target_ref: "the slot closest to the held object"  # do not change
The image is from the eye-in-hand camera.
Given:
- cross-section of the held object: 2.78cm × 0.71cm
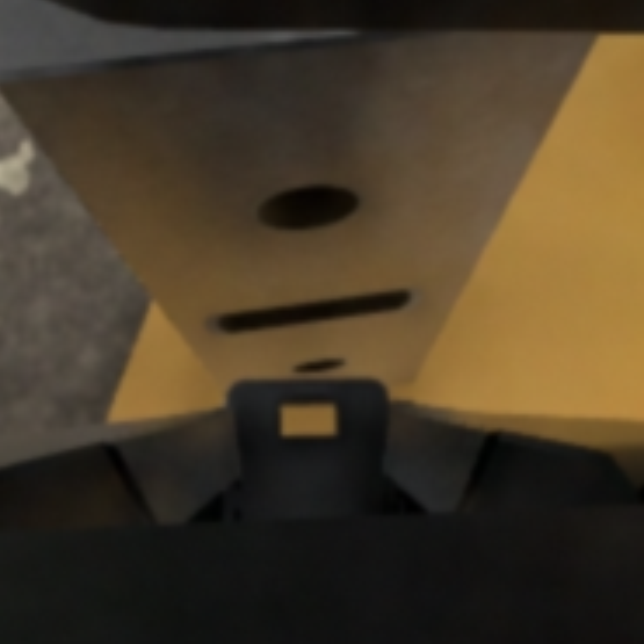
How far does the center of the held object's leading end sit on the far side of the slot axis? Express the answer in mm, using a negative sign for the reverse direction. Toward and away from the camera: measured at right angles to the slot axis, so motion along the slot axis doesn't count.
-8.1
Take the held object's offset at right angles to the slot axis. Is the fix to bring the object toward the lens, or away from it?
Away from the lens, 8.1 mm.
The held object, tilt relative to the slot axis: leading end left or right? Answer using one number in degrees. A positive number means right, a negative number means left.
+6
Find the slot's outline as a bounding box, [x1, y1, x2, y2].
[211, 288, 414, 335]
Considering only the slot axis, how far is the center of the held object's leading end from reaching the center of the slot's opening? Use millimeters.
12.2 mm
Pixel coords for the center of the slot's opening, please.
[315, 312]
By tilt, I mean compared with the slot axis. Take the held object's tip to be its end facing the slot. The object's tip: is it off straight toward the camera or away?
Toward, by 2°.
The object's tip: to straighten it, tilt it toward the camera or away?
Away, by 2°.
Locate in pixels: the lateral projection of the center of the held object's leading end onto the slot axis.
[325, 385]
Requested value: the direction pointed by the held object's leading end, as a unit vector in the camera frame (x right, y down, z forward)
[-0.04, -0.92, 0.38]
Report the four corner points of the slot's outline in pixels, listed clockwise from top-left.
[211, 316], [414, 288], [407, 308], [222, 335]
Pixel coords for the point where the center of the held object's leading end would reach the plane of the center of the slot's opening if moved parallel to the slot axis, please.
[298, 300]
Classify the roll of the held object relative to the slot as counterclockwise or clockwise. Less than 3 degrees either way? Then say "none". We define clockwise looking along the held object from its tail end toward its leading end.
clockwise
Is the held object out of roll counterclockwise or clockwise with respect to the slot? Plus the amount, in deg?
clockwise, 10 degrees
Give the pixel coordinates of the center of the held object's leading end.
[307, 378]
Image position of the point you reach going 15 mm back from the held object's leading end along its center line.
[309, 485]
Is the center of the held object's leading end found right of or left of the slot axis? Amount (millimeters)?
left, 2.5 mm
